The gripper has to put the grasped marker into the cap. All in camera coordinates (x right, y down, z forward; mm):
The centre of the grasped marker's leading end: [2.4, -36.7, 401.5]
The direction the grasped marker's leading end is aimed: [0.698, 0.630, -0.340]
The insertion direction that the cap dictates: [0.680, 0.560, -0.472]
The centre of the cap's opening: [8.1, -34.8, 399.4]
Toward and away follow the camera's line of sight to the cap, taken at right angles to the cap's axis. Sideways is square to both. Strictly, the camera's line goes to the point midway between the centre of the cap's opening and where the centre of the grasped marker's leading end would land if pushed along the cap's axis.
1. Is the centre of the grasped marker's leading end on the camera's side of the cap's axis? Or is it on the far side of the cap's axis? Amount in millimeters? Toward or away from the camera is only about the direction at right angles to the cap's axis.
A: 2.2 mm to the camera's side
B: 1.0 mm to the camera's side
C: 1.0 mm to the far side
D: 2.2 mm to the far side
B
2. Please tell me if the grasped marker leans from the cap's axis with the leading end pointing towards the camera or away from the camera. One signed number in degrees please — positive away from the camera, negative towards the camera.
8
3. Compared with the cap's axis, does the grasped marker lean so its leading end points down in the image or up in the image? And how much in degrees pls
down, 3°
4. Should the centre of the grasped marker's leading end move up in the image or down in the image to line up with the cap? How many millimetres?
up, 2.1 mm
